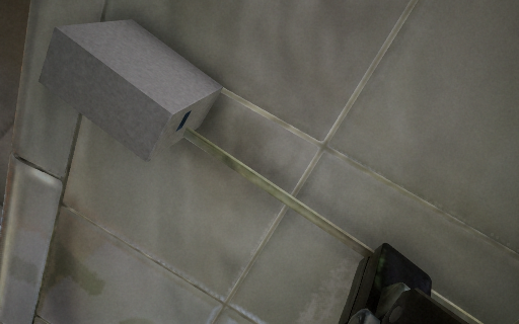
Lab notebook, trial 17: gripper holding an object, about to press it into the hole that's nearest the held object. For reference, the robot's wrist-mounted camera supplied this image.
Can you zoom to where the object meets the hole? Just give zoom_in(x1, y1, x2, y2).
zoom_in(140, 90, 250, 200)
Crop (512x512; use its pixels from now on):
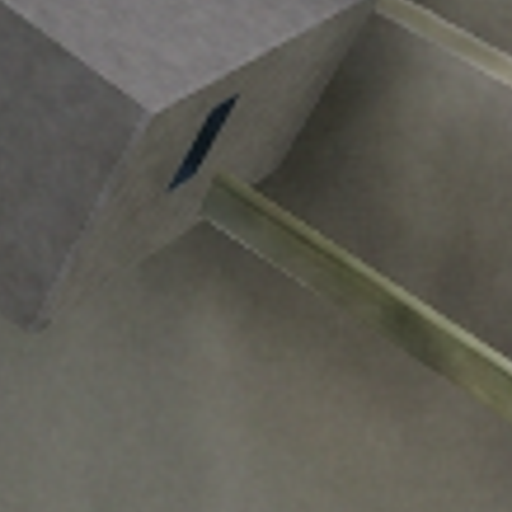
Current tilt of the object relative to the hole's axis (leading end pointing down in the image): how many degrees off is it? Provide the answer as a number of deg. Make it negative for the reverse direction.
3
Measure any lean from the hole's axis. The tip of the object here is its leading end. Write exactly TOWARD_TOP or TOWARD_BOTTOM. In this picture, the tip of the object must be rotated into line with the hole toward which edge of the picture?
TOWARD_TOP
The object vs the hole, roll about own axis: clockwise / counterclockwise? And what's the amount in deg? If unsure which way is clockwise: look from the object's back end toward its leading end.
Can't tell exactly from this view: probably between 1 deg counterclockwise and 35 deg counterclockwise. I'd look again from closer, or from another side.
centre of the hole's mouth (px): (203, 142)
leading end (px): (209, 191)
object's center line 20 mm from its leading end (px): (418, 331)
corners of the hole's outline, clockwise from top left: (212, 109), (240, 93), (194, 174), (166, 192)
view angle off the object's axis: 81 deg
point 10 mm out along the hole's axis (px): (301, 216)
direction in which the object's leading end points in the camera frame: [-0.83, -0.56, -0.05]
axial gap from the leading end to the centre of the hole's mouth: 3 mm
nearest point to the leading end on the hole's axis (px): (236, 167)
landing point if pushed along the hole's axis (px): (176, 166)
